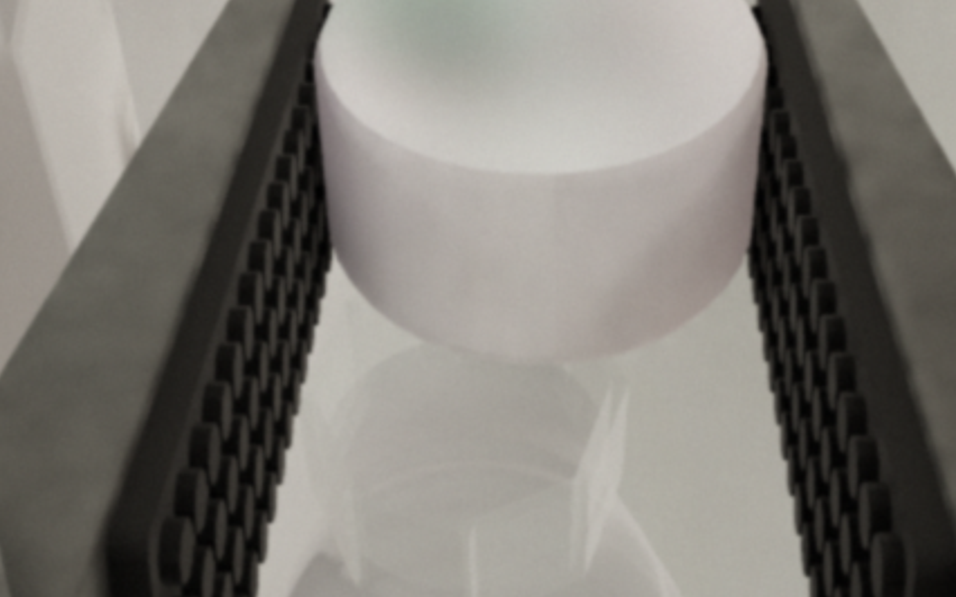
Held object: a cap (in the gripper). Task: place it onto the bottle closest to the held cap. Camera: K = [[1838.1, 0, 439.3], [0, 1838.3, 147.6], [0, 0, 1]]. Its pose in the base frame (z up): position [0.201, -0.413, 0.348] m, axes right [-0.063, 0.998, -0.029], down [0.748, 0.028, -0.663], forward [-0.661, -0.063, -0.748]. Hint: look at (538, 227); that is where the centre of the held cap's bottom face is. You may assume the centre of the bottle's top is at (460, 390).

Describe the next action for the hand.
Swing the cap's top 10° towards the camera, pivoting on its leading end. Move the cap 6.5 mm left and 4.7 mm towards the camera. Then guide it straight on.
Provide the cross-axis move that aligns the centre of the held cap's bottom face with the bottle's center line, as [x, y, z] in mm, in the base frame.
[5.0, -6.3, 0.0]
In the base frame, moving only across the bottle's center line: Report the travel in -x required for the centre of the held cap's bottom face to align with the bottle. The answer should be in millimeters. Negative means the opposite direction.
-5.0
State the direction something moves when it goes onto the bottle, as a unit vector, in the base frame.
[0.00, 0.00, -1.00]
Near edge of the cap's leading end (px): (543, 375)
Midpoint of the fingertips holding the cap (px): (540, 96)
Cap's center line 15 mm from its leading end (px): (539, 74)
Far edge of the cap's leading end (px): (534, 104)
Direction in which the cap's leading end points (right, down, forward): [0.03, 0.79, 0.62]
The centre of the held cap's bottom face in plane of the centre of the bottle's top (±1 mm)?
No
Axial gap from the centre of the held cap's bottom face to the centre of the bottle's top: 15.9 mm
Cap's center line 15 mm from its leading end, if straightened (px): (541, 98)
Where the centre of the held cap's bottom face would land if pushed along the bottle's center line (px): (536, 344)
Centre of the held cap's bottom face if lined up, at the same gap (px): (456, 274)
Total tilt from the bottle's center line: 10°
